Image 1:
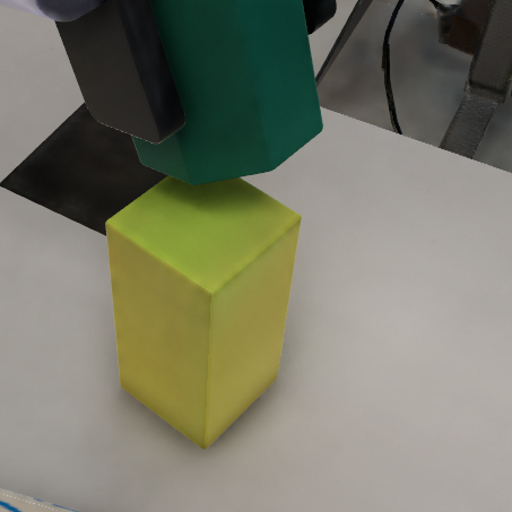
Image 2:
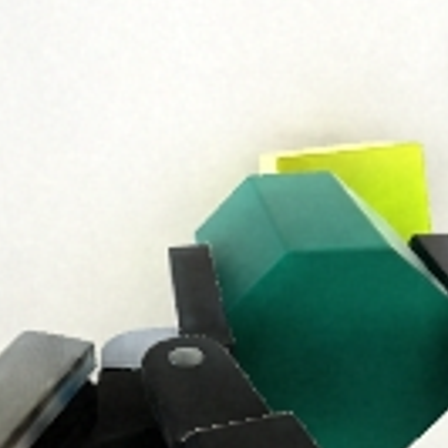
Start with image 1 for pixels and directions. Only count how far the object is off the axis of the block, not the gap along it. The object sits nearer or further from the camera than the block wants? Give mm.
Further, 15.4 mm.
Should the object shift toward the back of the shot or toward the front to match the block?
Toward the front
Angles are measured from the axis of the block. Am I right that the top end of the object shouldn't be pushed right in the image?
No
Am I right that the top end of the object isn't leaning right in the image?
Yes
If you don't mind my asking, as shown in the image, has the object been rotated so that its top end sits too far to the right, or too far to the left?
Its top end sits 15° too far to the left.
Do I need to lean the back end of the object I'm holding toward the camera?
Yes.
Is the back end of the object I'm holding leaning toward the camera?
No.
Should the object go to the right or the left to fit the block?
It should go to the left.
